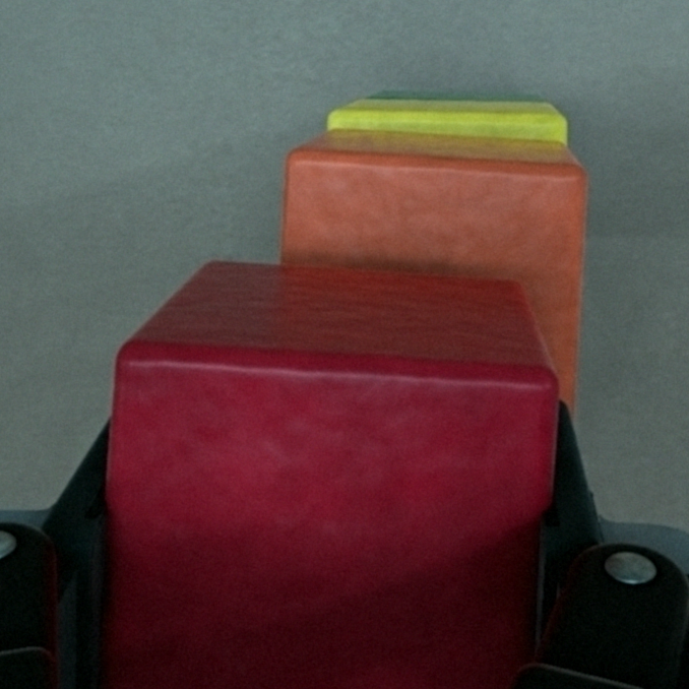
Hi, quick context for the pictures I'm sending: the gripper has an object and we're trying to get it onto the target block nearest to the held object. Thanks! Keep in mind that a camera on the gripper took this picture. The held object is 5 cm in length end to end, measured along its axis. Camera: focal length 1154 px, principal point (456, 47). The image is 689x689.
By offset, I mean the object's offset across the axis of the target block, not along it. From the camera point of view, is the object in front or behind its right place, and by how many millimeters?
Behind, 16.3 mm
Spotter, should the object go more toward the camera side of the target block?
Yes
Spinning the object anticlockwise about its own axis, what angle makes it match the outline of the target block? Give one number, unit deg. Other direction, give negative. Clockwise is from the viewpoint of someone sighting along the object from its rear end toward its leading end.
+1
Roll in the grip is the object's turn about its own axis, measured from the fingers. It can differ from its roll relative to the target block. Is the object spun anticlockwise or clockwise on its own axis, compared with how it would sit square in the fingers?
clockwise
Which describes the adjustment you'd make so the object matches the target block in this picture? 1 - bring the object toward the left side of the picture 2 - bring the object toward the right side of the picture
2
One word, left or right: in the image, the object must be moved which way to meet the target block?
right
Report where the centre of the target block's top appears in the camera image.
(427, 313)
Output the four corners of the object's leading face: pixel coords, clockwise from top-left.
(203, 257), (523, 279), (500, 599), (180, 580)
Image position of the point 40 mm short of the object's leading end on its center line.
(330, 546)
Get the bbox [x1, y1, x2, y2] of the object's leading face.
[180, 257, 523, 599]
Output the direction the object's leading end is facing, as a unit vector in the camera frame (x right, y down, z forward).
[-0.02, -0.01, 1.00]
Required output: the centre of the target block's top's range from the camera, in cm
19.3 cm
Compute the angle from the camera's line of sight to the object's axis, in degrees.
19°
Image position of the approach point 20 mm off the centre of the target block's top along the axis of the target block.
(420, 345)
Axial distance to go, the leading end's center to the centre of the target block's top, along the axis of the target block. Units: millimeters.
Unclear from nearly end-on: roughly 0 to 19 mm. A look from the side would settle it.
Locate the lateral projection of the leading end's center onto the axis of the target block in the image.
(421, 337)
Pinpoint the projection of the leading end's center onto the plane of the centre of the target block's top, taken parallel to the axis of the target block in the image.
(364, 397)
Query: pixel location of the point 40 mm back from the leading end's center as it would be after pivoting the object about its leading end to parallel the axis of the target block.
(311, 545)
